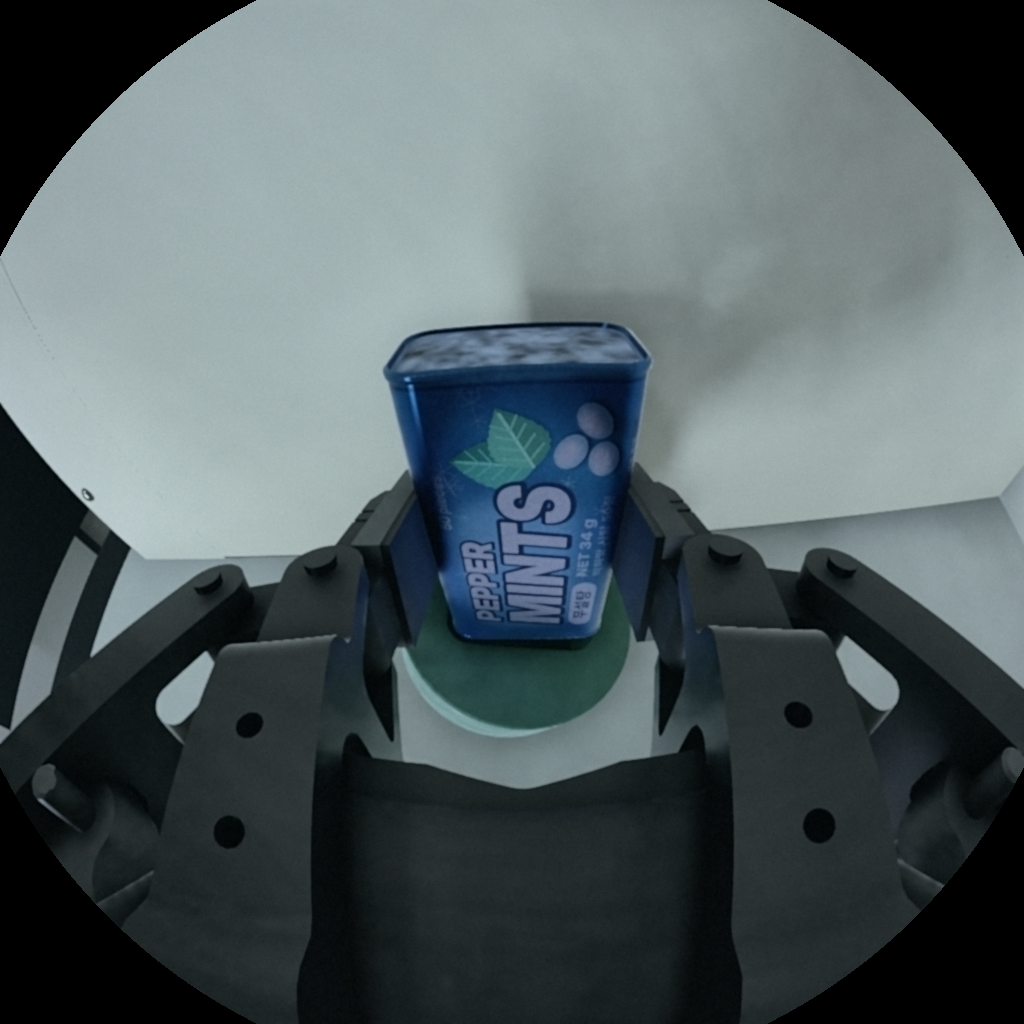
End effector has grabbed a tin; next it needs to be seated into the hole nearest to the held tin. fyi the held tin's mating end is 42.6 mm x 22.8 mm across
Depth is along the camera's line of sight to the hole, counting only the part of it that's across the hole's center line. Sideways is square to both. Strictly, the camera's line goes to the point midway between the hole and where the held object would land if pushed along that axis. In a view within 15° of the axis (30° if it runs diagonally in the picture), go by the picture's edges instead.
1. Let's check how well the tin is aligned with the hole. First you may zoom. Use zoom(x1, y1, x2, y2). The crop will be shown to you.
zoom(350, 290, 880, 820)
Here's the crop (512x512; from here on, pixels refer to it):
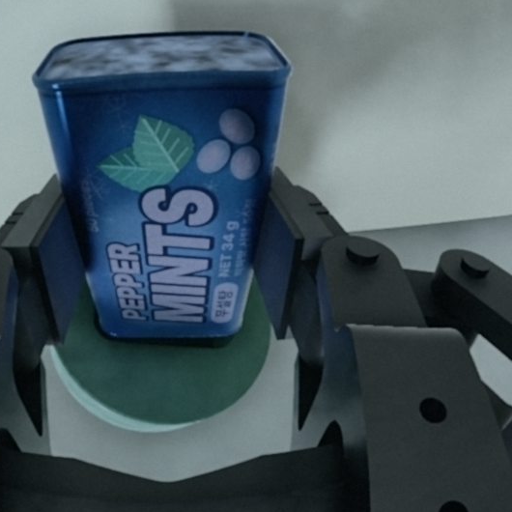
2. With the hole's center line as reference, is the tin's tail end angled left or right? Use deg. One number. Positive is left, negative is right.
17
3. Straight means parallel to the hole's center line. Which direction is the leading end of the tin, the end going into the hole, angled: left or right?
right
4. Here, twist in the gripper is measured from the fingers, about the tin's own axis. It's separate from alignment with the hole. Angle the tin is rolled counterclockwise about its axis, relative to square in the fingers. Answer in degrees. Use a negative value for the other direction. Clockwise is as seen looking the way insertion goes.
-1
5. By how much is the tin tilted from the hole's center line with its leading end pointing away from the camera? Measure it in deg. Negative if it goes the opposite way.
0
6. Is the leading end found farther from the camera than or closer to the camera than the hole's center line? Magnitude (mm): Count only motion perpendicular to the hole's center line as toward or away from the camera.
2.2 mm closer
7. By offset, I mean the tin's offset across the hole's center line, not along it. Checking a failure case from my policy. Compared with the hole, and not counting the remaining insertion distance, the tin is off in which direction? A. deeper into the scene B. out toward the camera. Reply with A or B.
B
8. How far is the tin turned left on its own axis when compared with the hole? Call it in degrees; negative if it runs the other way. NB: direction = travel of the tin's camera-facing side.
1
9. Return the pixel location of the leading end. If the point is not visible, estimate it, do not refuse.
(170, 305)
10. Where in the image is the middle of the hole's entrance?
(166, 307)
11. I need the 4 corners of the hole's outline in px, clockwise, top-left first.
(98, 263), (229, 278), (235, 349), (91, 339)
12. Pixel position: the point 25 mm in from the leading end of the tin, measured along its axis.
(170, 252)
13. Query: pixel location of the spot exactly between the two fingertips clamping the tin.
(166, 215)
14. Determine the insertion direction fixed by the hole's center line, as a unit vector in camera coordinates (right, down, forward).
[-0.22, 0.59, 0.78]
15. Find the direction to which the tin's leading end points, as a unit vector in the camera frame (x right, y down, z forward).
[0.03, 0.72, 0.69]
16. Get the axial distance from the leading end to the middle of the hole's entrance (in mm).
6.8
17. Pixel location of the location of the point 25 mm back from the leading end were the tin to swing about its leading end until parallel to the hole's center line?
(195, 265)
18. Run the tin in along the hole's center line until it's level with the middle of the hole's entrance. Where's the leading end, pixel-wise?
(165, 313)
